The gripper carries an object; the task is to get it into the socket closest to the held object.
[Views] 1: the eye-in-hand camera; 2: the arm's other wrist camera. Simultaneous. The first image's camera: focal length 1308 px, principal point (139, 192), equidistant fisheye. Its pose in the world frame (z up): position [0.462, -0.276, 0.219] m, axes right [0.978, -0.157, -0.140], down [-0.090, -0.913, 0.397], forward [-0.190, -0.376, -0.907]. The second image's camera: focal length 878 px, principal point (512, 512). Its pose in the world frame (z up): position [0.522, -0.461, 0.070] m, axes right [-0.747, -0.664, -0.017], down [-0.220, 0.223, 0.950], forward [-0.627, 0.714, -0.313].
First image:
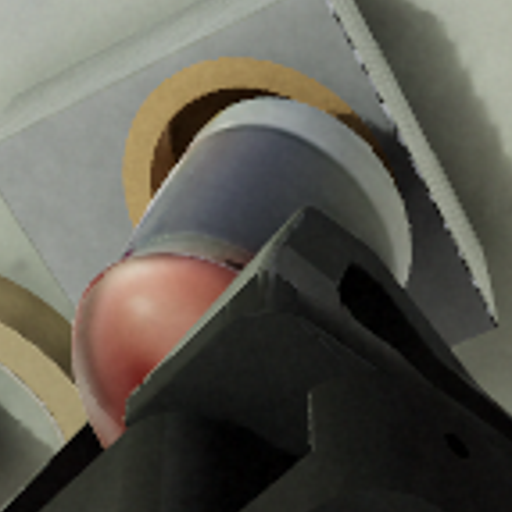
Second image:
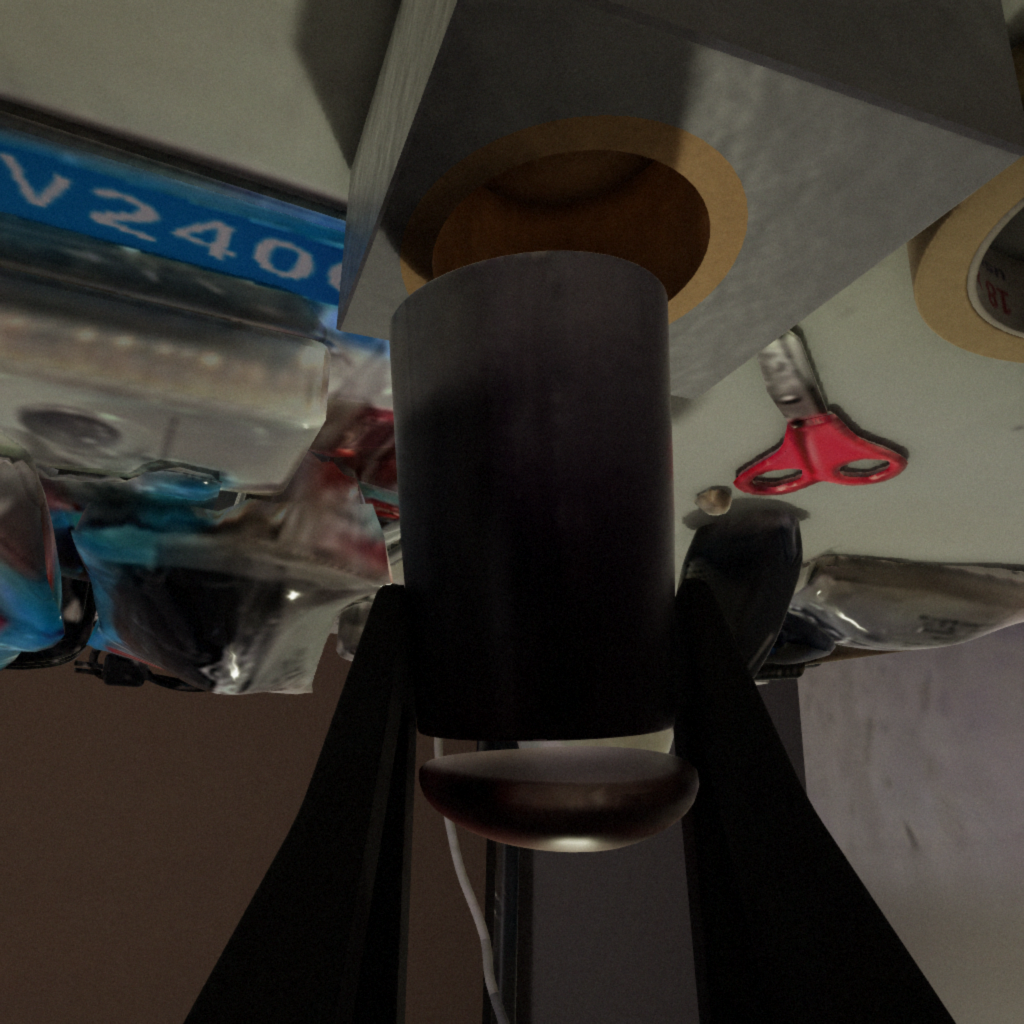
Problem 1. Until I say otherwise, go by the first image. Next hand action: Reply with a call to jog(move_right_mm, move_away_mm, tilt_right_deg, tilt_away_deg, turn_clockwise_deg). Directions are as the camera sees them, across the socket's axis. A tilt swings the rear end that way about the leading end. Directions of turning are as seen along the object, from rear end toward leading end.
jog(-6.2, 3.4, 9, 3, 0)
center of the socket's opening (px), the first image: (264, 207)
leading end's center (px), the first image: (296, 223)
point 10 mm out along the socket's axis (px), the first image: (261, 229)
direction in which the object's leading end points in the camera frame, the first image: [0.29, -0.34, 0.90]
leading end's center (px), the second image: (524, 325)
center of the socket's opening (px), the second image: (566, 262)
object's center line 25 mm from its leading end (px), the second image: (531, 489)
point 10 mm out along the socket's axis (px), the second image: (566, 318)
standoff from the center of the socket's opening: 13 mm
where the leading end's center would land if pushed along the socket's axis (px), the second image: (525, 250)
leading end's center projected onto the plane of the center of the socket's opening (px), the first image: (298, 194)
